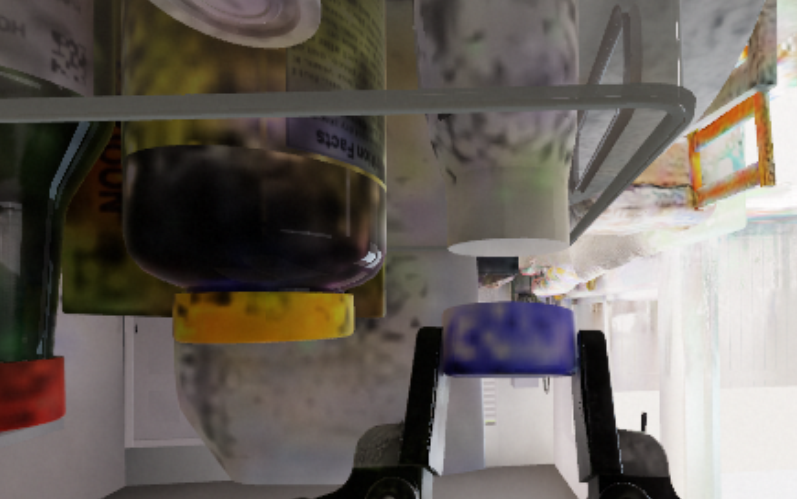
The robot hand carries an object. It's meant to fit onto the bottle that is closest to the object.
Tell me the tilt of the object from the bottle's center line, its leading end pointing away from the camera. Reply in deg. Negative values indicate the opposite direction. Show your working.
If it were straight, the object would be seen about 90° from end-on
It's seen about 80° from end-on
Its tail end leans 90 - 80 = 10° closer to the camera, so its leading end points farther from the camera
=> +10
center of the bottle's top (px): (508, 249)
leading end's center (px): (508, 314)
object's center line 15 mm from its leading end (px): (508, 366)
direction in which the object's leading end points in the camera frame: [0.00, -0.98, 0.19]
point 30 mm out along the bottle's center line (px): (509, 353)
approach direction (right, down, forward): [-0.01, -1.00, 0.01]

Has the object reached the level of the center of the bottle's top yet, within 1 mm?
no
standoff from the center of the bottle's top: 18.7 mm
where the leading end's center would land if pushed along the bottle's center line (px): (507, 249)
